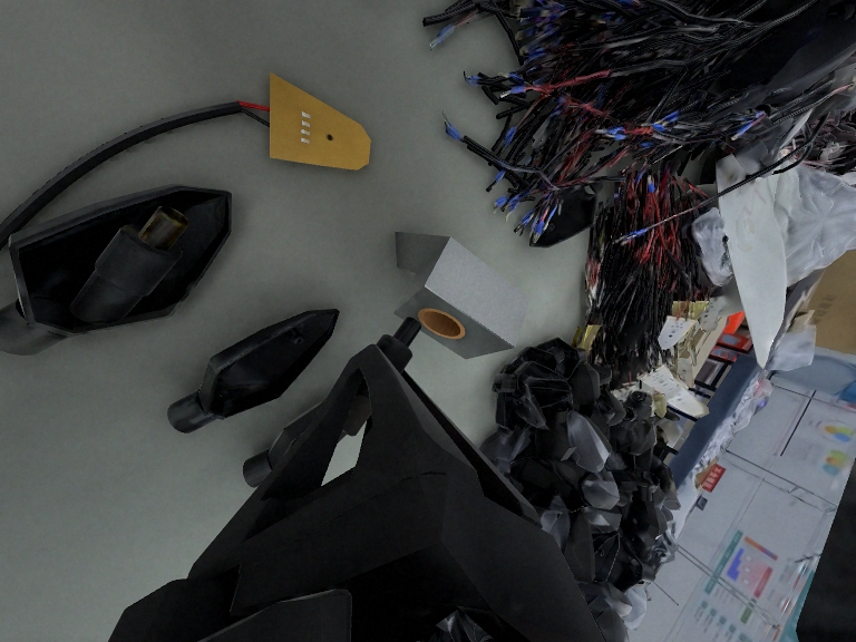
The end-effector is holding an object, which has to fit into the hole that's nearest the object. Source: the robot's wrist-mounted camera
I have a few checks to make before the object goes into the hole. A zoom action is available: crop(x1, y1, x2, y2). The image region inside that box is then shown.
crop(270, 240, 500, 470)
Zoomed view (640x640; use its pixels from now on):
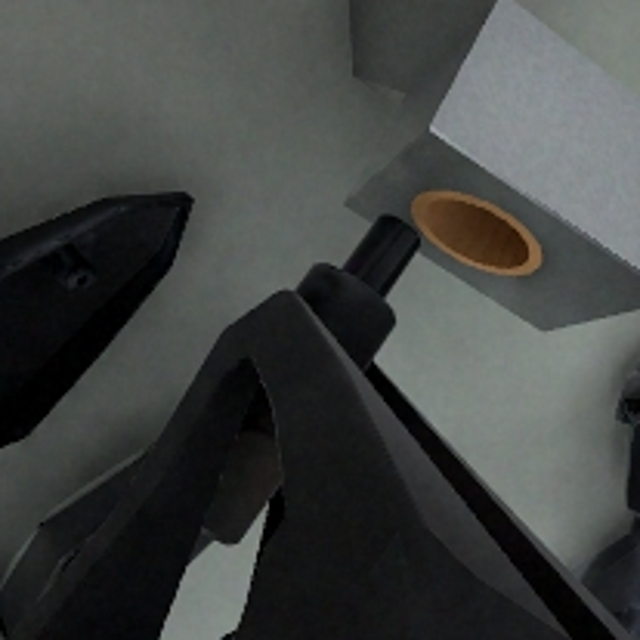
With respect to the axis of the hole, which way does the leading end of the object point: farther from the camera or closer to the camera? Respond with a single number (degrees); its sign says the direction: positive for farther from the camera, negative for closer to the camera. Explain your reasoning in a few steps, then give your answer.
If it were straight, the object would be seen about 66° from end-on
It's seen about 72° from end-on
Its back end leans 72 - 66 = 6° farther from the camera, so its leading end points closer to the camera
=> -6
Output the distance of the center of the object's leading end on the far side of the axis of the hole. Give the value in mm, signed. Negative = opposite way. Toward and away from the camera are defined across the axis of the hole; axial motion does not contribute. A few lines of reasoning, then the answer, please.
Leading end at [401, 228], hole at [475, 235]
Gap along the axis ≈ 5.6 mm
Pushed straight in, it lands at [414, 203]
Its miss has a component of 1.9 px closer to the camera
Scale that way ≈ 2.45 px/mm
Offset = 1.9 / 2.45 = 0.8 mm
=> -0.8
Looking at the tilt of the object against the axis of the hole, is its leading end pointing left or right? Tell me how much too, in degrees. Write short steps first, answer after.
Leading end at [401, 228]
50 mm back along its center line: [225, 480]
If it were straight, that would be at [259, 501]
The difference has a component of 42.1 px left
At about 6.61 px/mm, that's 42.1 / 6.61 = 6.4 mm
Its back end leans asin(6.4 / 50) = 7° that way, so its leading end points right
=> Right, 7 degrees
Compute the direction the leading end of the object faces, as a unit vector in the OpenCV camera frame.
[0.53, -0.78, 0.35]
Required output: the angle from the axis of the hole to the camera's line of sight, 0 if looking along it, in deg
64 degrees
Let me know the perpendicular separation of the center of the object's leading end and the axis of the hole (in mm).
12.6 mm
